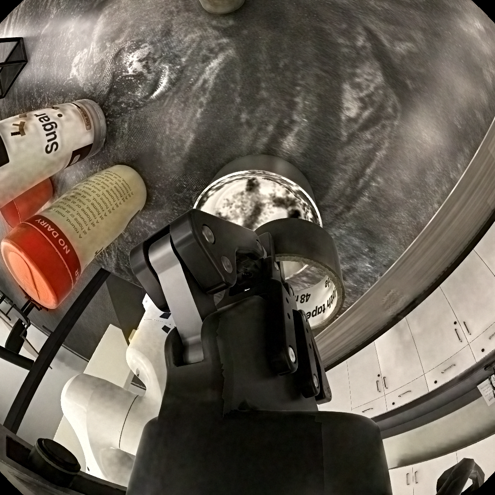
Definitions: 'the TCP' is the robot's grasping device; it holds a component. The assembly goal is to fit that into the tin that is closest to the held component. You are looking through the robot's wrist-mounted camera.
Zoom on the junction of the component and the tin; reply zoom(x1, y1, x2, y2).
zoom(150, 100, 430, 380)
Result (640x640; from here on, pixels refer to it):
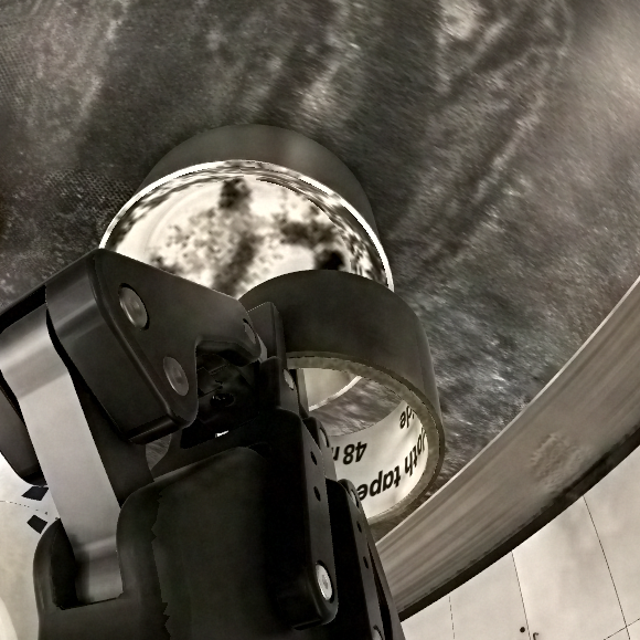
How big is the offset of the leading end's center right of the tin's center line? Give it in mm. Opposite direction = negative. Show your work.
Leading end at [321, 367], tin at [240, 310]
Gap along the axis ≈ 4.7 mm
Pushed straight in, it lands at [321, 360]
Its miss has a component of 84.1 px right
Scale that way ≈ 2.54 px/mm
Offset = 84.1 / 2.54 = 33.1 mm
=> 33.1
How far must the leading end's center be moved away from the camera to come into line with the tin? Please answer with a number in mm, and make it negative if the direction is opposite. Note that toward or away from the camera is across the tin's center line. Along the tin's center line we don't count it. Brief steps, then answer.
Leading end at [321, 367], tin at [240, 310]
Gap along the axis ≈ 4.7 mm
Pushed straight in, it lands at [321, 360]
Its miss has a component of 44.2 px away from the camera
Scale that way ≈ 2.08 px/mm
Offset = 44.2 / 2.08 = 21.2 mm
=> -21.2
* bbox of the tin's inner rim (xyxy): [98, 167, 387, 417]
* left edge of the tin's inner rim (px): [99, 302]
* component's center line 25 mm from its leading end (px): [318, 410]
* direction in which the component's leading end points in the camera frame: [0.19, -0.57, 0.80]
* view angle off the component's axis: 38°
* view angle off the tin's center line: 33°
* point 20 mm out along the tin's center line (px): [234, 341]
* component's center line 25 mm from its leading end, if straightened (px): [322, 410]
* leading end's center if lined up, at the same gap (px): [238, 317]
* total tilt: 4°
